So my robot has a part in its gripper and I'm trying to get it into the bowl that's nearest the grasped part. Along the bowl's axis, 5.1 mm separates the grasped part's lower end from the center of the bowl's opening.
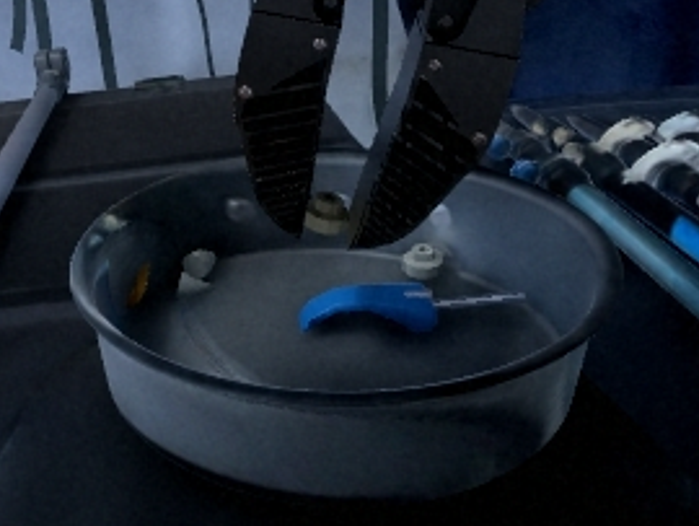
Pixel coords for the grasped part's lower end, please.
(322, 223)
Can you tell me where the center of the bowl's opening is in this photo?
(326, 239)
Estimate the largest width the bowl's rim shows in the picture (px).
515 px
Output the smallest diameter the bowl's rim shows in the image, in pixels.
241 px
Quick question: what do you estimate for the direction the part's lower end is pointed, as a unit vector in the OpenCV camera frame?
[-0.13, 0.84, 0.52]
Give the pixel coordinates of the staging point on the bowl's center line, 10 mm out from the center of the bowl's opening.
(326, 210)
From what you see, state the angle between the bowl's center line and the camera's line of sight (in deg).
62°
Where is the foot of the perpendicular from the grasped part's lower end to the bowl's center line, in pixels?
(326, 224)
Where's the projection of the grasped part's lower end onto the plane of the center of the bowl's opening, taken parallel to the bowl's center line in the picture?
(322, 237)
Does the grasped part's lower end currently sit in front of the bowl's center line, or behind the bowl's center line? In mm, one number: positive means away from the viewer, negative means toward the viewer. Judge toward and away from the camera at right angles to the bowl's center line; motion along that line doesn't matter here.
1
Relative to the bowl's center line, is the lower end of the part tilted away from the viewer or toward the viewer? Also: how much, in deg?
away, 2°
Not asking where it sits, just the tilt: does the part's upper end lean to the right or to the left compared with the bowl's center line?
right
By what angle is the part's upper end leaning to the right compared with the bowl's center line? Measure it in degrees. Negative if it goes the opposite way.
13
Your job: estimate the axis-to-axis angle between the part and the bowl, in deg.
13°
